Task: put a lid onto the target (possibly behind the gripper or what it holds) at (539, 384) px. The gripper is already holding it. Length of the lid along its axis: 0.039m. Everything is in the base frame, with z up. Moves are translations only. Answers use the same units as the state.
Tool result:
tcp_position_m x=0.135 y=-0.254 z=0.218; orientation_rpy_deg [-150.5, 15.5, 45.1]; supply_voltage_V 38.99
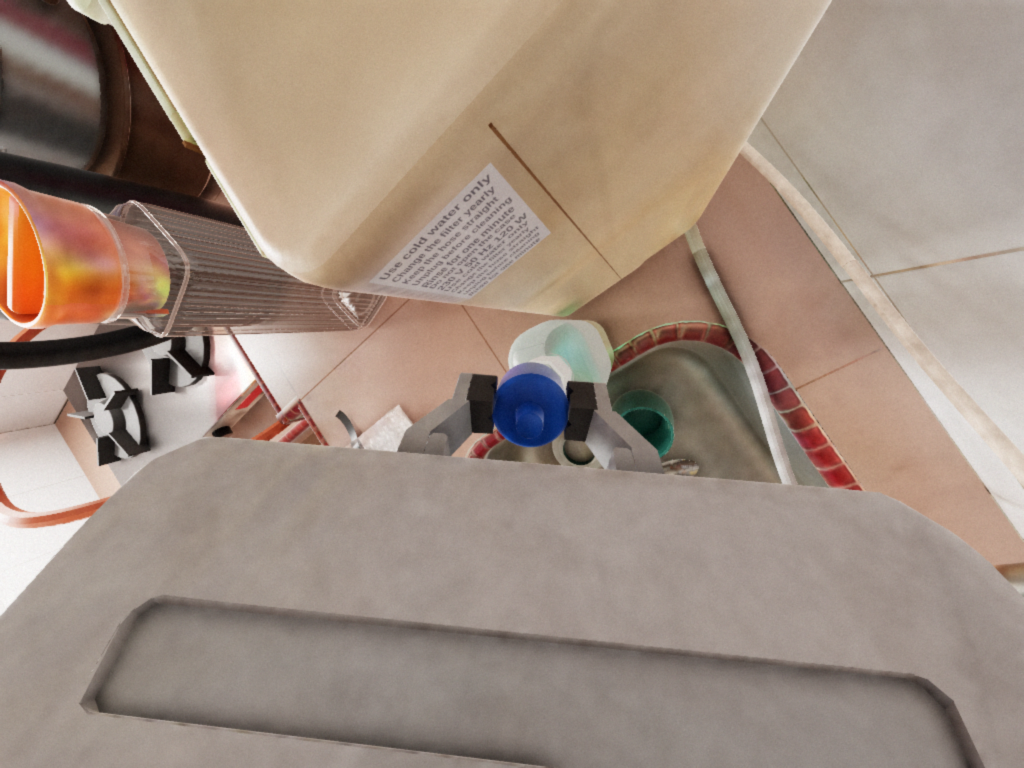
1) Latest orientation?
[-150.5, 15.5, 45.1]

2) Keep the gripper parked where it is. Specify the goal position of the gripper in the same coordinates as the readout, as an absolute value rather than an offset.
x=0.135 y=-0.254 z=0.218
